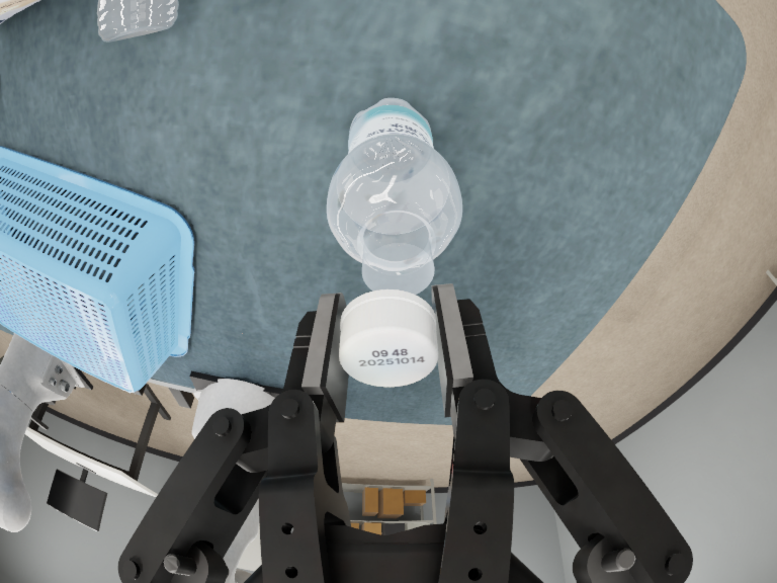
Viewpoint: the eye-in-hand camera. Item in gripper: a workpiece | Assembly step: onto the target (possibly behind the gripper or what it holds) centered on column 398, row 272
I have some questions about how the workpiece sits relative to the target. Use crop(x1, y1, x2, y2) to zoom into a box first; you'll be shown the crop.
crop(320, 210, 500, 390)
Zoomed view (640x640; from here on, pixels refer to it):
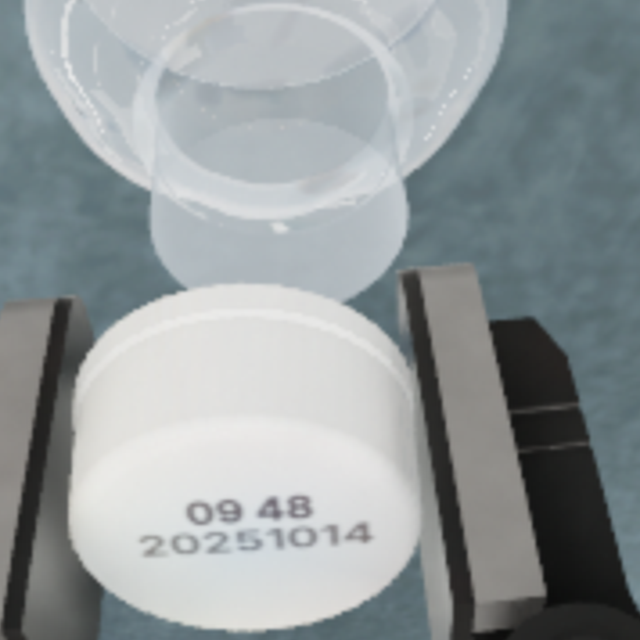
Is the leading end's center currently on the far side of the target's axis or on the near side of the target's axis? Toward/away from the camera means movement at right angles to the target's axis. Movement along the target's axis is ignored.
far side
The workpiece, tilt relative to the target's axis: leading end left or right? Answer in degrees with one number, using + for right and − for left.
+1
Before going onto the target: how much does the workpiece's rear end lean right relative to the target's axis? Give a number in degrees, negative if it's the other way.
-1
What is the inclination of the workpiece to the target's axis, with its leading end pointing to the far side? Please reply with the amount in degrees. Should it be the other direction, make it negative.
+2
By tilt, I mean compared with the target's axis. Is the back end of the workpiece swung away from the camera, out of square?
No
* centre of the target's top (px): [279, 224]
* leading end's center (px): [244, 409]
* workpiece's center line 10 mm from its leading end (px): [245, 497]
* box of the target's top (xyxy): [149, 118, 408, 315]
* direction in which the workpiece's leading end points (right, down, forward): [0.00, -0.67, 0.74]
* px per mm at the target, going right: 10.4
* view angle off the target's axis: 40°
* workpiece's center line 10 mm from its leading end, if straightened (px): [246, 499]
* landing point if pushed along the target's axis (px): [242, 276]
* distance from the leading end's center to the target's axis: 7.7 mm
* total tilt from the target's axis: 2°
